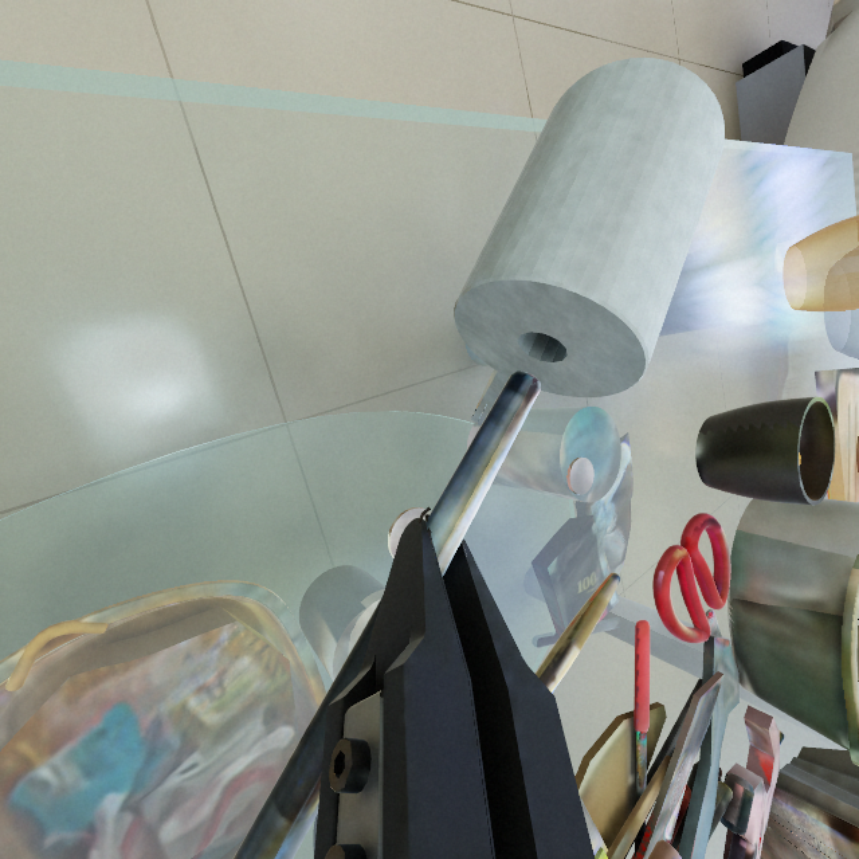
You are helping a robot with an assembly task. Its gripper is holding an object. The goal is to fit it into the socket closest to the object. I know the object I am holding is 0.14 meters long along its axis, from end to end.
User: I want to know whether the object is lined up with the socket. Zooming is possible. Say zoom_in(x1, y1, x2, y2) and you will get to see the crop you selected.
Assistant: zoom_in(380, 250, 670, 540)
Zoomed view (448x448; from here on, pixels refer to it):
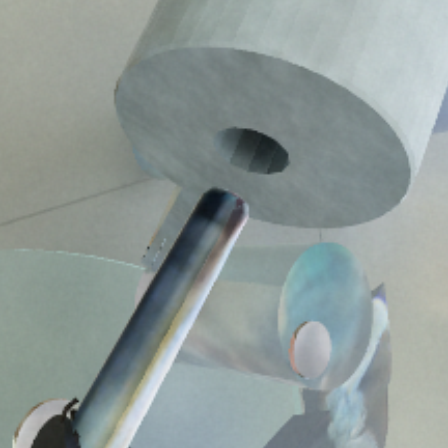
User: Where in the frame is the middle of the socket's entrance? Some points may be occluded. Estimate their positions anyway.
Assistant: (250, 151)
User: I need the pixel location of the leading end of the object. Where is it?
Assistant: (231, 193)
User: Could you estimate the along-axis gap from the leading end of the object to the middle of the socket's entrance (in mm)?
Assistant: 9.9 mm
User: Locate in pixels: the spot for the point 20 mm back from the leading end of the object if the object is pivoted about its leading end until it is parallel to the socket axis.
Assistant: (175, 323)
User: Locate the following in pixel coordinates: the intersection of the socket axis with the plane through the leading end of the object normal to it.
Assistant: (226, 208)
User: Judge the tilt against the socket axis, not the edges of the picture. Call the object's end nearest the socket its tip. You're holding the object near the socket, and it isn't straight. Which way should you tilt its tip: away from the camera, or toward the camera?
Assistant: away
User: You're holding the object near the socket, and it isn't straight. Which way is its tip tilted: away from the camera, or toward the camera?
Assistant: toward
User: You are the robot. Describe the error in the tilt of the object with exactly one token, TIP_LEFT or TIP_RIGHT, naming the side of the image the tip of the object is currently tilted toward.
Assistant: TIP_RIGHT
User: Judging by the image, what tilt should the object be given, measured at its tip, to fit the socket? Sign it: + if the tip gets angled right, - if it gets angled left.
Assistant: -5.8°
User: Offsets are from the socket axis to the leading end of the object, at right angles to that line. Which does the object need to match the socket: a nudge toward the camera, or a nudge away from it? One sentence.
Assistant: It needs a nudge away from the camera.
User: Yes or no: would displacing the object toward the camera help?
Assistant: No
